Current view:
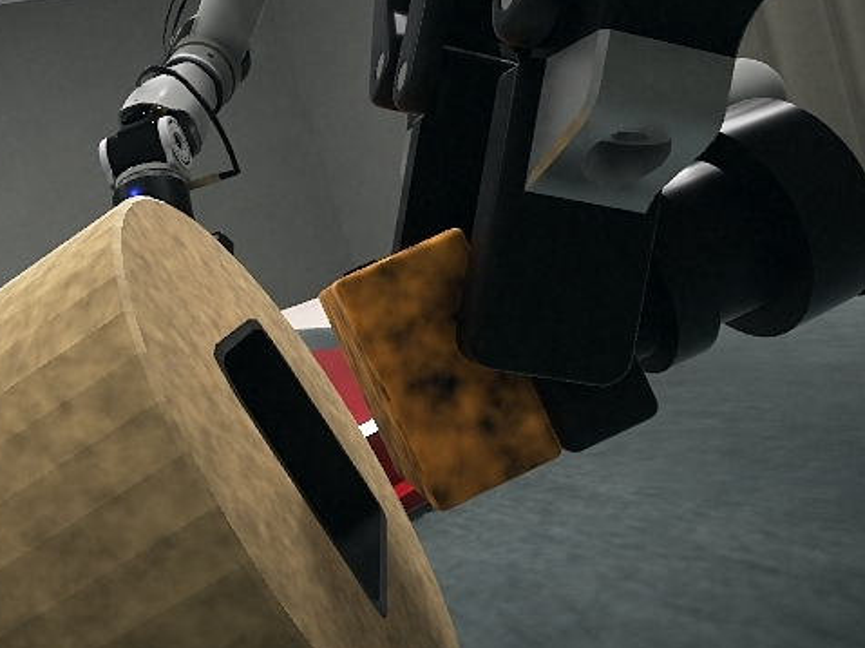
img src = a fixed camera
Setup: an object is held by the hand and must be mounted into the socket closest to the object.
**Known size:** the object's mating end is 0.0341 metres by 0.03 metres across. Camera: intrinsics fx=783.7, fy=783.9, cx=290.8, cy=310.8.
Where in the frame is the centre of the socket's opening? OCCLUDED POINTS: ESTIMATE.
[311, 446]

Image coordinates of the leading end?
[370, 391]

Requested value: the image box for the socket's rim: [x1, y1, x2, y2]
[216, 323, 381, 607]

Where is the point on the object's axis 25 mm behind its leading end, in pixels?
[522, 321]

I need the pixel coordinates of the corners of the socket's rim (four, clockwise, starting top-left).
[216, 361], [259, 323], [381, 509], [379, 607]

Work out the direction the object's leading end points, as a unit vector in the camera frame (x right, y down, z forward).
[-0.91, 0.41, -0.06]

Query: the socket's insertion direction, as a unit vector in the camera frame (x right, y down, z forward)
[-0.83, 0.53, 0.17]

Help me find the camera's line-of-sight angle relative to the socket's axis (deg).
76°

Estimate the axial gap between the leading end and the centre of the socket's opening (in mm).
12.1 mm

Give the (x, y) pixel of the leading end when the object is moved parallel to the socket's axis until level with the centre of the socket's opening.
[301, 433]

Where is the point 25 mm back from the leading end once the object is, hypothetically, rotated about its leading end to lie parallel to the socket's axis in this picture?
[520, 299]

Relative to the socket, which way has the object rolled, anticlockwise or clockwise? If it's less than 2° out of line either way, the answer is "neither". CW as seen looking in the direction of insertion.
clockwise

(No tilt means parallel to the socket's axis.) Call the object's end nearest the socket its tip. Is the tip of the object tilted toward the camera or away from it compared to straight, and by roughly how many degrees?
Toward the camera, 15°

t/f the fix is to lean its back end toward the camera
true

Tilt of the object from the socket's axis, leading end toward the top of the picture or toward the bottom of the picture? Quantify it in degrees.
up, 6°

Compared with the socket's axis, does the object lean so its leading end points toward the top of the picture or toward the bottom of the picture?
up
